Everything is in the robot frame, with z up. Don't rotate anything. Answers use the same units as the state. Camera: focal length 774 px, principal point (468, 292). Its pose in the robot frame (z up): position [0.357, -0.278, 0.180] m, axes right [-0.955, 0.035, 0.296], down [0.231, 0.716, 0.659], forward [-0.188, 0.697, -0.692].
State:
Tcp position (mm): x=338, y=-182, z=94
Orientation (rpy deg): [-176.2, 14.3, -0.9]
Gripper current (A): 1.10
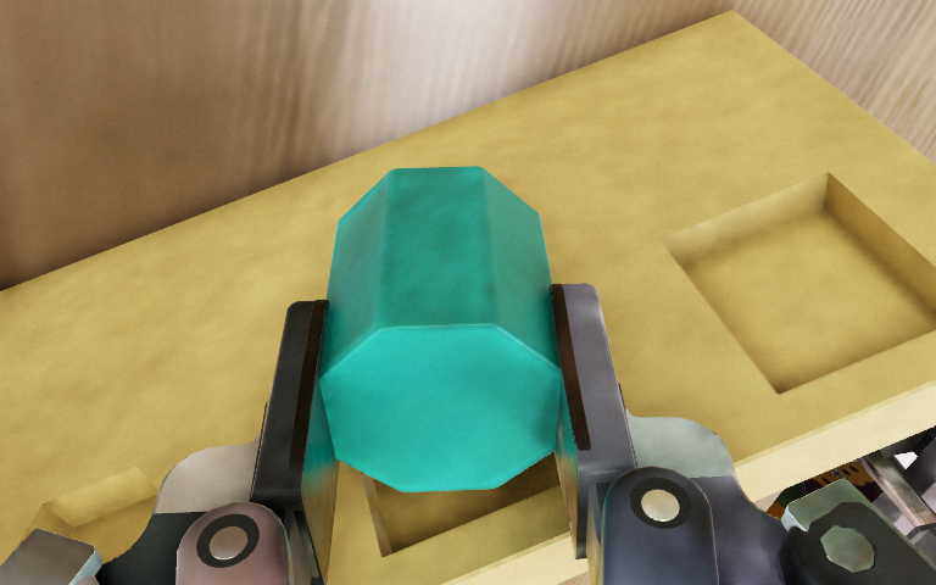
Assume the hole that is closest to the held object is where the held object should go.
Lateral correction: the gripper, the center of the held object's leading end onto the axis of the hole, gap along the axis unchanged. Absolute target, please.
x=338, y=-182, z=94
